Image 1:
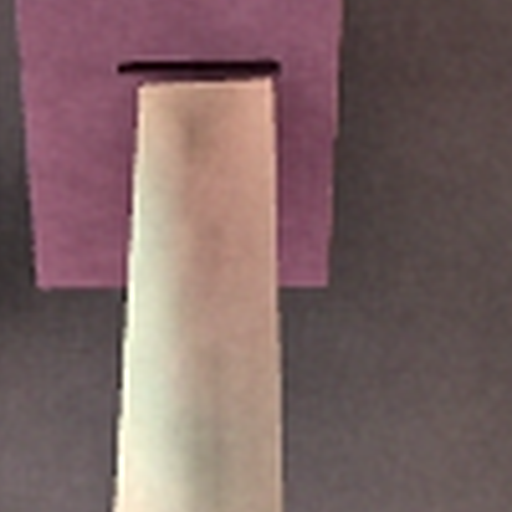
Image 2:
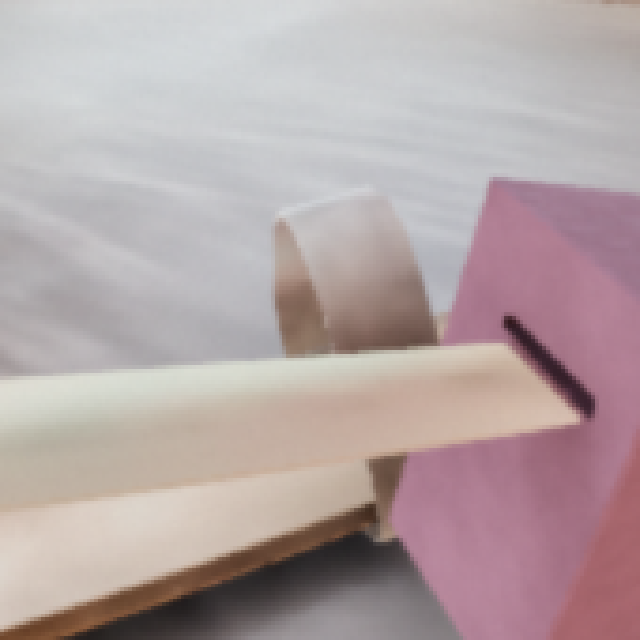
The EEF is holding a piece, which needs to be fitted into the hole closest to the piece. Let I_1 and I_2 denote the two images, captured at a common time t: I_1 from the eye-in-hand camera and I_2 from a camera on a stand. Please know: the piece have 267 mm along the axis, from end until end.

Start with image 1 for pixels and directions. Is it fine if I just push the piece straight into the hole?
Not yet. Tilt the piece's back end 5° nearer to the camera, pivoting on its leading end. Move the piece 1 mm to the left and 2 mm nearer to the camera. Then guide it straight in.
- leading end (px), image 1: (206,82)
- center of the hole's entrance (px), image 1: (199,66)
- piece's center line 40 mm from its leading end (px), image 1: (204,466)
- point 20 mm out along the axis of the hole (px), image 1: (196,240)
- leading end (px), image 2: (541,380)
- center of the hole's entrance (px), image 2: (547,360)
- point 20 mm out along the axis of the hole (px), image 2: (325,362)
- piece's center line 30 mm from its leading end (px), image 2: (183,420)
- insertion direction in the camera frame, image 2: [0.86, 0.00, 0.51]
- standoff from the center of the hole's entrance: 1 mm
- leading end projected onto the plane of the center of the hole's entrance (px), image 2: (545,380)
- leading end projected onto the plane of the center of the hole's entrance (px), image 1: (206,78)
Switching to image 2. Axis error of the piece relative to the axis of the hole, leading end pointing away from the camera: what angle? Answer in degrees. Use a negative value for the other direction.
-3
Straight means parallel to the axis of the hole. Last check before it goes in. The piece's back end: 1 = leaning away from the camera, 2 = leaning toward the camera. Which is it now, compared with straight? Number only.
1
